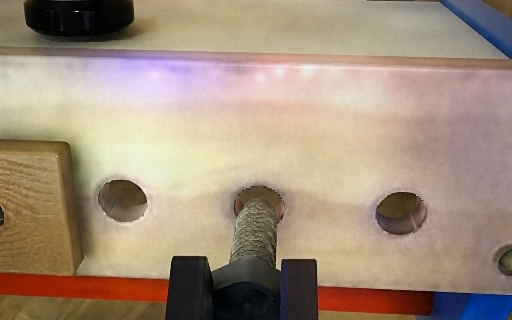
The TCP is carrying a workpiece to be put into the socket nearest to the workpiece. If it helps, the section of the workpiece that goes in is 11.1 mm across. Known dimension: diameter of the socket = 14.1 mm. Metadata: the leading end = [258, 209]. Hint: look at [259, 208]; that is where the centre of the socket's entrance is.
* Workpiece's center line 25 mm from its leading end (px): [253, 254]
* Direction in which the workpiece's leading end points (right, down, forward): [0.05, -0.37, 0.93]
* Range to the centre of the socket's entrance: 17.6 cm
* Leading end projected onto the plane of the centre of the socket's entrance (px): [258, 206]
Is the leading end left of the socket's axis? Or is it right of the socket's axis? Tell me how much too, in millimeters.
0.2 mm left
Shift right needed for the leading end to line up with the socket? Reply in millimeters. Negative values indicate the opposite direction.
0.2
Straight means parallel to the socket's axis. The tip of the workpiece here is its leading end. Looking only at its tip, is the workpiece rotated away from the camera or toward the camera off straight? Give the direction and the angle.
Away from the camera, 2.2°
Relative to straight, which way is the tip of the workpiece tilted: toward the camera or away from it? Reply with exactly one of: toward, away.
away
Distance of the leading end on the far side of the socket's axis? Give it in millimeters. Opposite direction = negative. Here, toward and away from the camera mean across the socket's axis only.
-0.4
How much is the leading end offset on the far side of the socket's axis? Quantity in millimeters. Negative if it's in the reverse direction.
-0.4
